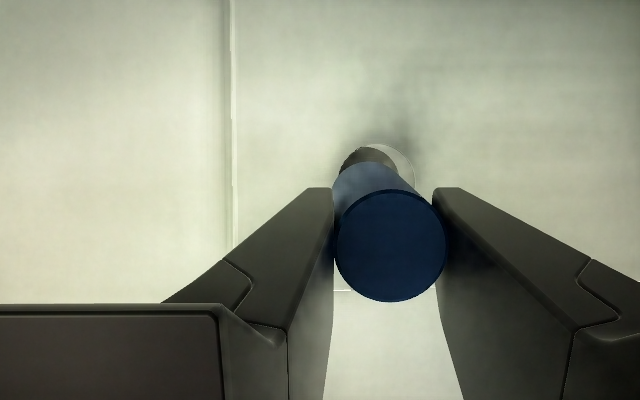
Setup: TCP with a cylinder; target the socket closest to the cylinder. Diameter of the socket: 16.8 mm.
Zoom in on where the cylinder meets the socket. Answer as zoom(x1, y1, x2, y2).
zoom(260, 80, 500, 320)
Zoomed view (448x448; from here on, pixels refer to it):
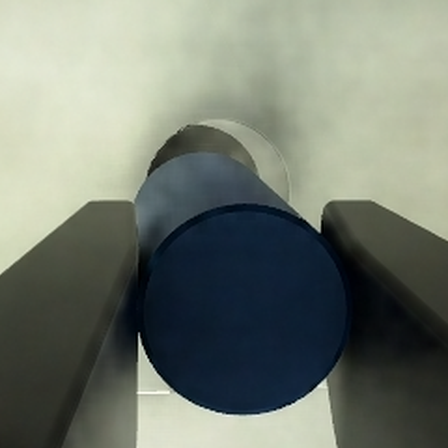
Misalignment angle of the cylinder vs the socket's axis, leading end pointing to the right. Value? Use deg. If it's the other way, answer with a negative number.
+7
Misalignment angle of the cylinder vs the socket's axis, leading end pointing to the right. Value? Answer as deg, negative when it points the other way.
+7
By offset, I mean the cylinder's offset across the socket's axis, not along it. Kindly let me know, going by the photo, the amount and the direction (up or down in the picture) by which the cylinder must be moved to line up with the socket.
Up, 3.5 mm
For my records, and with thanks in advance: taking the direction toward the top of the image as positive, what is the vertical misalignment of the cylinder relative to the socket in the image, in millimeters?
-3.5 mm
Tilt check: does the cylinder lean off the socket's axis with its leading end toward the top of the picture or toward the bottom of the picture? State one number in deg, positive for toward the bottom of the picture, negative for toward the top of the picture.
-6
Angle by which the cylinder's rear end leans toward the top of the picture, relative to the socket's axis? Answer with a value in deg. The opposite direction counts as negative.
-6
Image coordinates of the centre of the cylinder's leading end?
(202, 224)
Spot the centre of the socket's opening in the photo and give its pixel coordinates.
(217, 192)
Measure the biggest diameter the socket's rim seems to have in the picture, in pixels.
146
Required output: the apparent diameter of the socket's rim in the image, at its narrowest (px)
140
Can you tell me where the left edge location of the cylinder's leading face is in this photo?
(129, 223)
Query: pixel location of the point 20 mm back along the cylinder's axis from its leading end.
(215, 251)
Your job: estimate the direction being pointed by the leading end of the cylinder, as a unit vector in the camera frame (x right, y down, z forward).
[0.00, -0.13, 0.99]
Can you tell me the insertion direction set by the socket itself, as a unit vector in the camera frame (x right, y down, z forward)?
[-0.12, -0.03, 0.99]
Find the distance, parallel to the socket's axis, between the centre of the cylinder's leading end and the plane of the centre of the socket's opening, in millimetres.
Can't tell exactly when looking along the axis: roughly 1 to 18 mm. A look from the side would settle it.
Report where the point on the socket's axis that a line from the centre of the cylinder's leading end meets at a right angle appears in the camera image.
(228, 192)
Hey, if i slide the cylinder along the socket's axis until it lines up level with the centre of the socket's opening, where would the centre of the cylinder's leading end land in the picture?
(192, 222)
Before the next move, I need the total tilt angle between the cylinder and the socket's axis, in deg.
9
